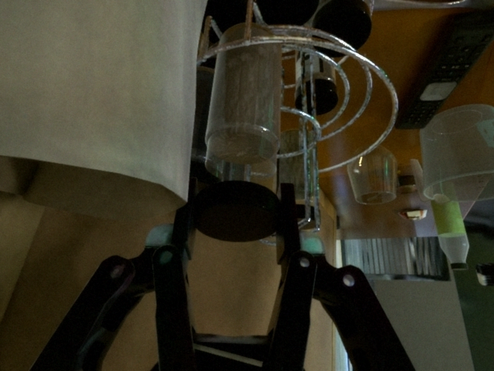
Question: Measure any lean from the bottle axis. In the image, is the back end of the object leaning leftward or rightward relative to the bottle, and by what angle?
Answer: Rightward, 2°
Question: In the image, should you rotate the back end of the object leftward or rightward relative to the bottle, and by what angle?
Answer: Leftward, 2°
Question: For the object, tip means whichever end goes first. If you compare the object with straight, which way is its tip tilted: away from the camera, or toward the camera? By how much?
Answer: Away from the camera, 13 degrees
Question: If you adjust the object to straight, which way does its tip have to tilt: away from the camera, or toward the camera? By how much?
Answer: Toward the camera, 13 degrees
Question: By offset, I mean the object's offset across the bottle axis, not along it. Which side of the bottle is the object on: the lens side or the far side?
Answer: the far side
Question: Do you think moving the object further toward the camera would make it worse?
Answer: No
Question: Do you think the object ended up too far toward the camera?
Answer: No
